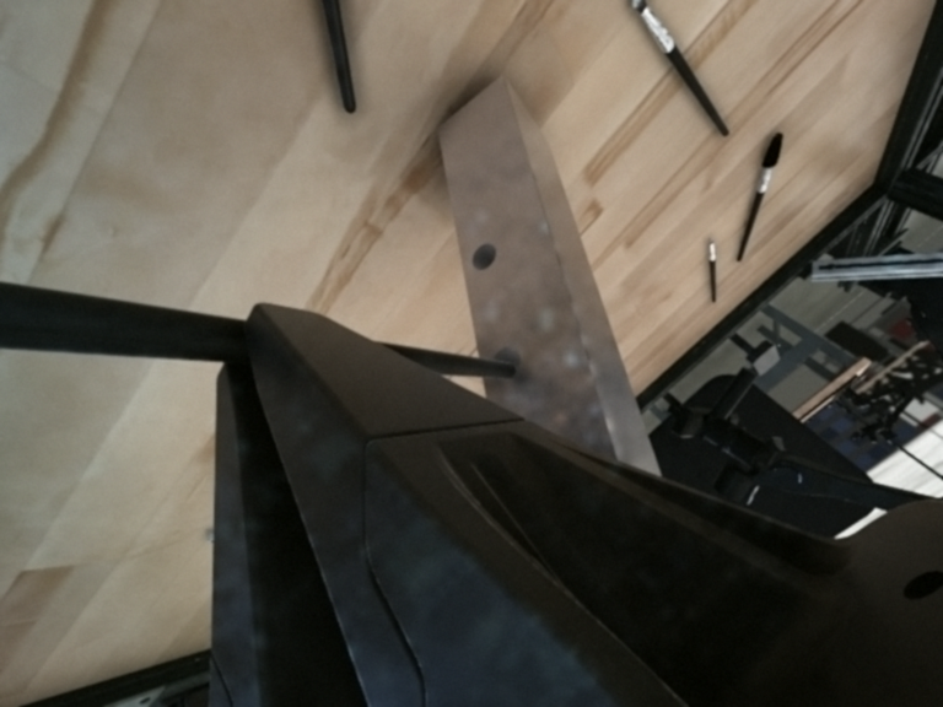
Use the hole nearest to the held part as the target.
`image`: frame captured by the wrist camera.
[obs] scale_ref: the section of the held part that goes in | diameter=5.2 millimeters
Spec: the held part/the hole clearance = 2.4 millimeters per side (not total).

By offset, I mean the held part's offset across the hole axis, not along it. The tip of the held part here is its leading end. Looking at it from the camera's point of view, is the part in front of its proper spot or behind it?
front

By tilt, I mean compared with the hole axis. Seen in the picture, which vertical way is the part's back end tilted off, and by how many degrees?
Down, 8.0°

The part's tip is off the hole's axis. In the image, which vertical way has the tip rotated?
Up

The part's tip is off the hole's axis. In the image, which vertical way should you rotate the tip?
Down

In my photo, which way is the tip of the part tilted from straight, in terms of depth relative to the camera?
Away from the camera

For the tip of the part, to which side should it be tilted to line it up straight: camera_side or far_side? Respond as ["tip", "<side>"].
["tip", "camera_side"]

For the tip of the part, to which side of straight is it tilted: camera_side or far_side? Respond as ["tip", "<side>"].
["tip", "far_side"]

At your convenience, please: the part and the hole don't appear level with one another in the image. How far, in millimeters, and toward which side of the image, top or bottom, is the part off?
Toward the bottom, 1.6 mm

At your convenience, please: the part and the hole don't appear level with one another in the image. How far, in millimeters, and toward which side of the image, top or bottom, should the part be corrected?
Toward the top, 1.6 mm

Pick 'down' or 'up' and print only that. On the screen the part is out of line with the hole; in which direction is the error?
down
